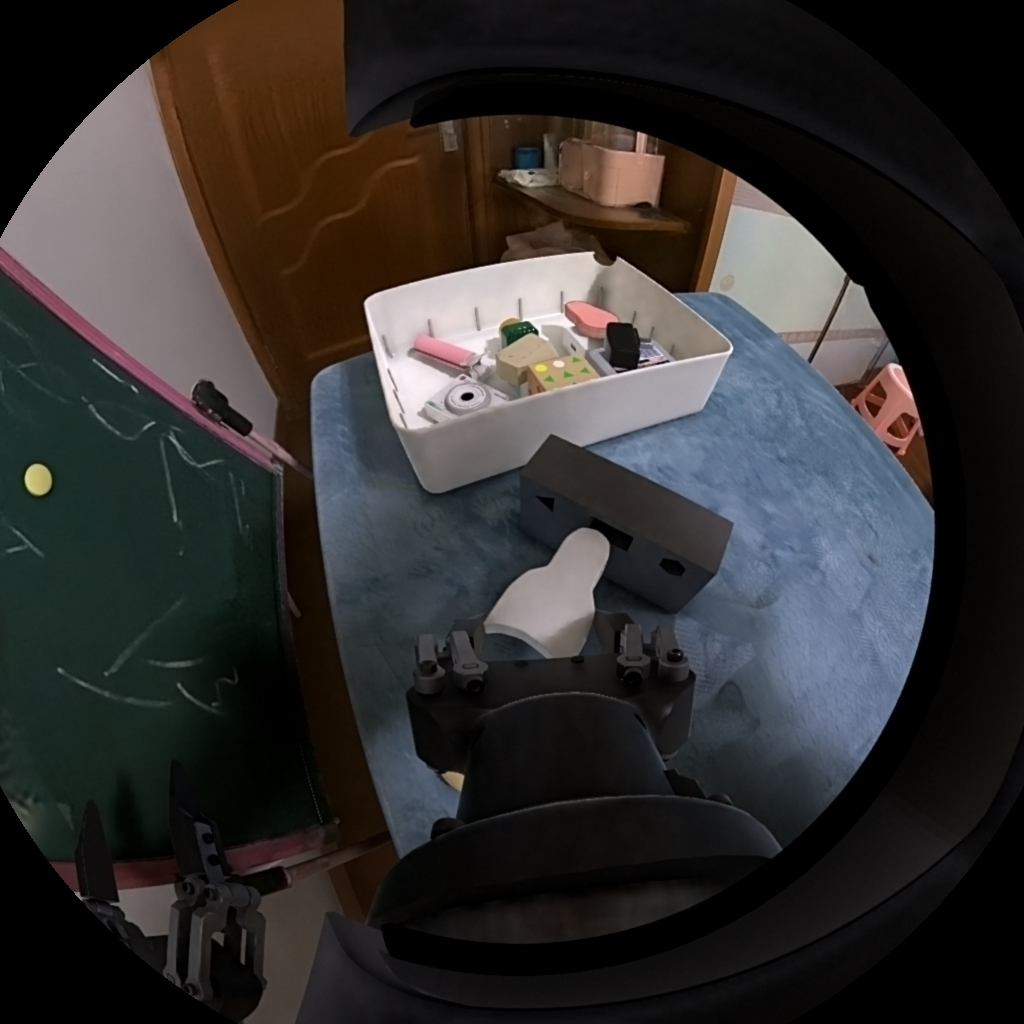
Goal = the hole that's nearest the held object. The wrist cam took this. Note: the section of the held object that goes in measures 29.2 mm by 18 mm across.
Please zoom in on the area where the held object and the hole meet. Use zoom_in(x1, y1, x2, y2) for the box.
zoom_in(490, 460, 690, 660)
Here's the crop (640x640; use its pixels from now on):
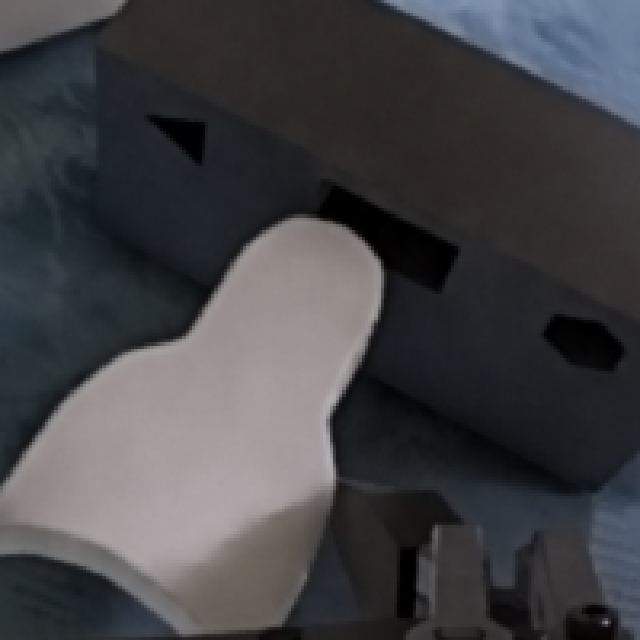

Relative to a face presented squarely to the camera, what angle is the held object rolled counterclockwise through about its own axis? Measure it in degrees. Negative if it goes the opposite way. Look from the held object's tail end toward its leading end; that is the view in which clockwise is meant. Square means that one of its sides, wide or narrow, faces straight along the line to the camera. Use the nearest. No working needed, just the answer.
+9

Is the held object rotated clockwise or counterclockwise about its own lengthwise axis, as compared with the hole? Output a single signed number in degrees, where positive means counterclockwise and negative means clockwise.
+1

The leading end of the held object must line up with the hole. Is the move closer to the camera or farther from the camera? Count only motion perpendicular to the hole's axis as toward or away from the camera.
Closer

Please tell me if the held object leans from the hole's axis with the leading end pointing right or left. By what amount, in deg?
1° right

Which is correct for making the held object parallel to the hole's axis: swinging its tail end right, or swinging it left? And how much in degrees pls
1° right
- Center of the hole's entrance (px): (381, 237)
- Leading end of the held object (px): (338, 247)
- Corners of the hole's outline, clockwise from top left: (320, 176), (460, 248), (439, 295), (308, 226)
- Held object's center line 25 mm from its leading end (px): (279, 343)
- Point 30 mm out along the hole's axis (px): (313, 354)
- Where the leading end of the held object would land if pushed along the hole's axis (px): (351, 226)
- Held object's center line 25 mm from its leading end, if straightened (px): (279, 344)
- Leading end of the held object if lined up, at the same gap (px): (369, 258)
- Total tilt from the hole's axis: 1°
